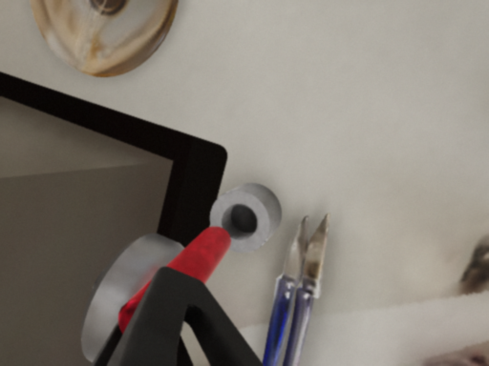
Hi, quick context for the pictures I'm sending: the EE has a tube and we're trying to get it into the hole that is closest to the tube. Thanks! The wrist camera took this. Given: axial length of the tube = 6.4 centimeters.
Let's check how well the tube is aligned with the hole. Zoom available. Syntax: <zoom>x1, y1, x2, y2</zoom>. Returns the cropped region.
<zoom>130, 180, 280, 330</zoom>
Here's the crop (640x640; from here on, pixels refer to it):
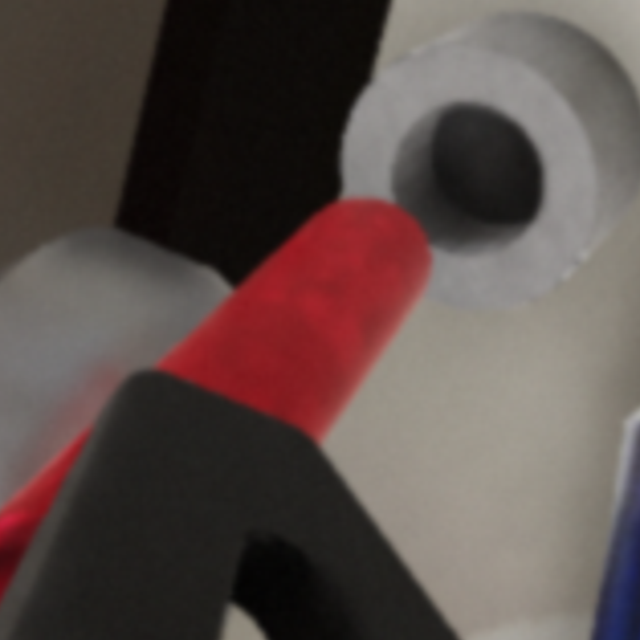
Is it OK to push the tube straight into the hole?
Not yet. Tilt the tube's back end 5° to the left and 4° toward the top of the picture, pivoting on its leading end. Move the tube 1.8 mm to the left. Then guide it straight in.
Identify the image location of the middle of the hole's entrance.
(466, 179)
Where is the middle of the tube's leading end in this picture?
(365, 260)
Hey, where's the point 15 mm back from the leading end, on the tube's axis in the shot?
(308, 326)
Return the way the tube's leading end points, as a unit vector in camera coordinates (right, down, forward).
[0.25, -0.24, 0.94]
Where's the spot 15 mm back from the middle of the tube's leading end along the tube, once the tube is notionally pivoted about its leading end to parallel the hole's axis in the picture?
(294, 313)
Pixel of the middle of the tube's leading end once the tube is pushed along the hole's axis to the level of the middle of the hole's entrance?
(481, 174)
